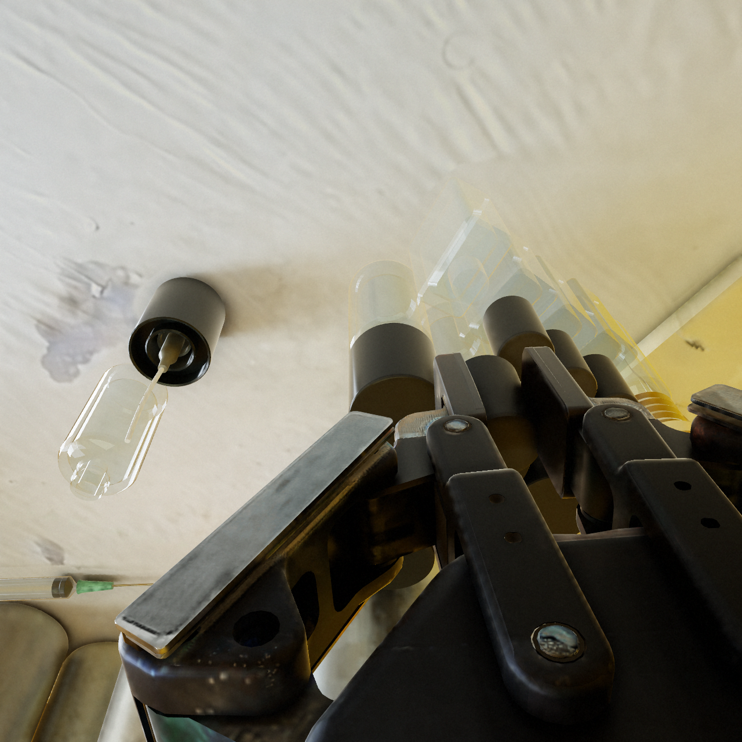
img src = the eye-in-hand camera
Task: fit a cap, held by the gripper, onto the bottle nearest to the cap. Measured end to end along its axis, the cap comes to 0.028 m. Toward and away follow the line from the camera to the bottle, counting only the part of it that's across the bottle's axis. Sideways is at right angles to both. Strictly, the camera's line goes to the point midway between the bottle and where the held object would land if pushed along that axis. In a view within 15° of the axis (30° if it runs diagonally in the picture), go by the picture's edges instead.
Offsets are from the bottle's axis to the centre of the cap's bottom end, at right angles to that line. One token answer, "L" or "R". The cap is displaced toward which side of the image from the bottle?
L
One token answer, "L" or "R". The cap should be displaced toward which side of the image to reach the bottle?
R
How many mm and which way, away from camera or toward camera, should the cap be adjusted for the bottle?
5 mm toward the camera.
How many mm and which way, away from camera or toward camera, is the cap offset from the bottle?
5 mm away from the camera.
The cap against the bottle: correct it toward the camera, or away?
toward the camera
